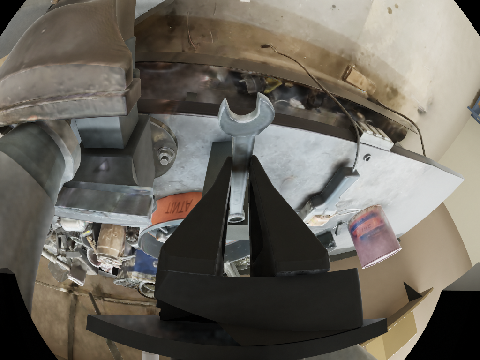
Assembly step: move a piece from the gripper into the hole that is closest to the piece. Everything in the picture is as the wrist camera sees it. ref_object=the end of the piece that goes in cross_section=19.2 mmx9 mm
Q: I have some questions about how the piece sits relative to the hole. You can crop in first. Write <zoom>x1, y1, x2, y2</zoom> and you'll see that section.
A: <zoom>180, 150, 280, 250</zoom>
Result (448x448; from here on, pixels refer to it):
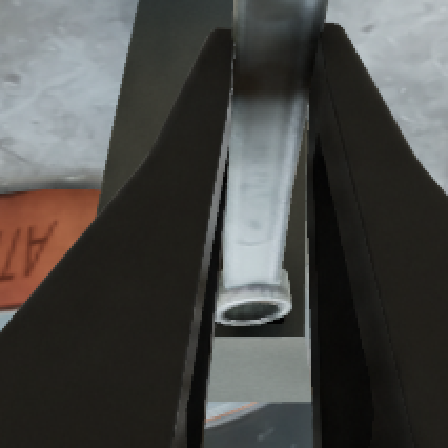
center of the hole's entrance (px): (243, 305)
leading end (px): (248, 308)
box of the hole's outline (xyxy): [200, 286, 285, 324]
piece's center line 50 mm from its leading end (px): (257, 226)
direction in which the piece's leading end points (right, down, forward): [-0.06, 0.50, 0.86]
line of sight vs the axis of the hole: 29°
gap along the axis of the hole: 4.2 mm
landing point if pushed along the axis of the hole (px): (249, 316)
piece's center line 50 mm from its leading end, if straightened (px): (222, 188)
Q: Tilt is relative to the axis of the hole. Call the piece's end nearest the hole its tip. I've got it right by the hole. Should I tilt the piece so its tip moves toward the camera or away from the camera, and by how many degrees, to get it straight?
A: Tip toward the camera, 11°
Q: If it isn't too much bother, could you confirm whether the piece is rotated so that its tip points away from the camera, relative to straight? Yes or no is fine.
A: Yes
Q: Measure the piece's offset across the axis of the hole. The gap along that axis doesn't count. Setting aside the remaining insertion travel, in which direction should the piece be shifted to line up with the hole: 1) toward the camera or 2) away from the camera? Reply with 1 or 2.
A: 2
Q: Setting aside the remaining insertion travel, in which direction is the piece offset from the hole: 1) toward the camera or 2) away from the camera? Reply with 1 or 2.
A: 1
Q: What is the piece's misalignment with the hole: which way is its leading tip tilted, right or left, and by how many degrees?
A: Left, 6 degrees
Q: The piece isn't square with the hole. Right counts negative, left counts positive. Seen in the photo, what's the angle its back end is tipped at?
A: -6°
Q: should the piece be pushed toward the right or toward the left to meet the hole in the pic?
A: toward the left
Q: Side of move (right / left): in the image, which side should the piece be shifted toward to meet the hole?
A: Left
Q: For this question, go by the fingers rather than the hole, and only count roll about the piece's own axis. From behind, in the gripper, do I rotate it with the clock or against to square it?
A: with
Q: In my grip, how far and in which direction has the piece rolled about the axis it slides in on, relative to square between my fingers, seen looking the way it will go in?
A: 8° counterclockwise
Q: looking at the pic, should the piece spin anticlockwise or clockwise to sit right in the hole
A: clockwise
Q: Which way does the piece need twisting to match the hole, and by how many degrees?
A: Clockwise, 9°
